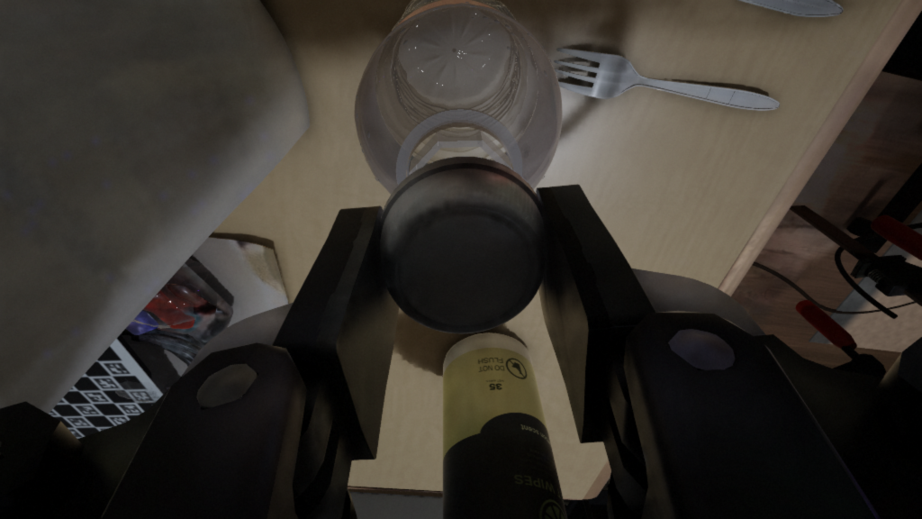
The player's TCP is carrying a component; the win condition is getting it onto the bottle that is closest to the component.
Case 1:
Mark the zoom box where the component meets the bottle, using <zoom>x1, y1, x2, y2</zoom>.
<zoom>300, 50, 590, 340</zoom>
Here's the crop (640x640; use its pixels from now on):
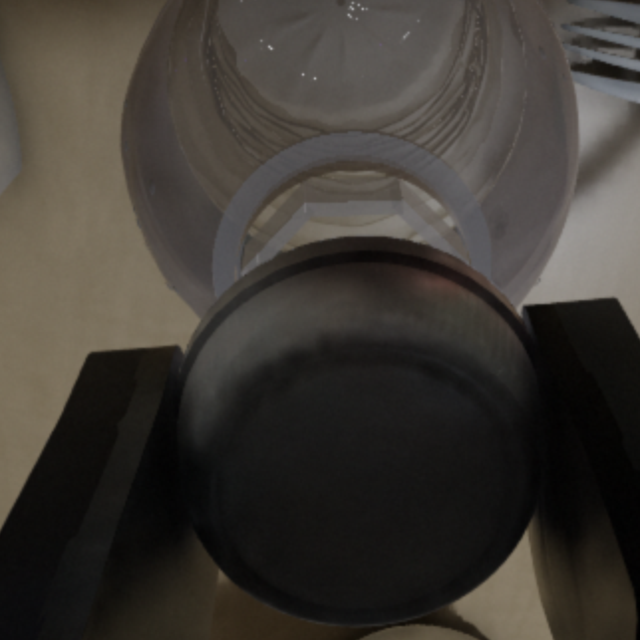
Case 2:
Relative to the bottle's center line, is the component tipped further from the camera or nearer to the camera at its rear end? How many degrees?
nearer, 2 degrees
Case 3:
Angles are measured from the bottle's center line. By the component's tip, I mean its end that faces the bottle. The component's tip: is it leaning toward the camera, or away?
away
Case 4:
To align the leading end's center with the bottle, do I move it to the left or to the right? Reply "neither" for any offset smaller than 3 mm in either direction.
neither
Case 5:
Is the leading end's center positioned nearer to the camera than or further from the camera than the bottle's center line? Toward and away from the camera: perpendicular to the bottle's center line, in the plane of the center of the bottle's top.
nearer
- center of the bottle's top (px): (356, 310)
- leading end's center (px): (358, 415)
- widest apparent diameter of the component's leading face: 368 px
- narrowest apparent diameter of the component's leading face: 324 px
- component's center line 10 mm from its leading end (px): (364, 485)
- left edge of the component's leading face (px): (172, 428)
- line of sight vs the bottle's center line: 25 degrees
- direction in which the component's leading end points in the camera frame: [-0.04, -0.54, 0.84]
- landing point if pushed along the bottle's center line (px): (351, 289)
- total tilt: 2 degrees
